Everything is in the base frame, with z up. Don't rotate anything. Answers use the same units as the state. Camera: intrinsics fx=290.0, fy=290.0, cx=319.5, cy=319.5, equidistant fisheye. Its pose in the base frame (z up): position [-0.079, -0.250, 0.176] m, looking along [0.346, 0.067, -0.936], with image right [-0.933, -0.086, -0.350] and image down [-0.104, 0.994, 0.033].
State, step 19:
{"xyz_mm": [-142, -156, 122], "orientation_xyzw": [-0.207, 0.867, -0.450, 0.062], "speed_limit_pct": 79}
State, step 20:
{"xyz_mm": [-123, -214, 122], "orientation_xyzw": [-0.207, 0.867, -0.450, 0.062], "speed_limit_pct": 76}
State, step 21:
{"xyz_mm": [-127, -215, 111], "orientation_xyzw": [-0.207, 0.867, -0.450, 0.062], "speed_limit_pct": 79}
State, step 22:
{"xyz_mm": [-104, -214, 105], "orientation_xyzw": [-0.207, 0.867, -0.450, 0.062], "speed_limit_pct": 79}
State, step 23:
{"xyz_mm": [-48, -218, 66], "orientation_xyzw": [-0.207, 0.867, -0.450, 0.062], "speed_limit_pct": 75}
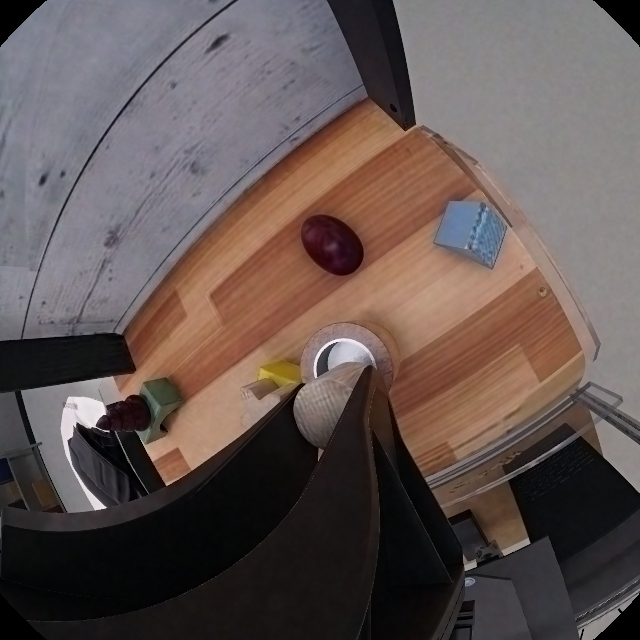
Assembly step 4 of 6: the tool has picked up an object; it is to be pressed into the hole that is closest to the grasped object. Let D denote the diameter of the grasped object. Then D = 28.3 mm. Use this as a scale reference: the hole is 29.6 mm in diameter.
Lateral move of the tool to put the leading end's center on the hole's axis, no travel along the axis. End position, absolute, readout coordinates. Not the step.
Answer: [-39, -223, 66]
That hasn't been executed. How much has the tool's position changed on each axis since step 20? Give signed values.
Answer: [75, -4, -56]
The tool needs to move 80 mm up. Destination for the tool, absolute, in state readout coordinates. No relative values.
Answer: [-48, -218, 146]
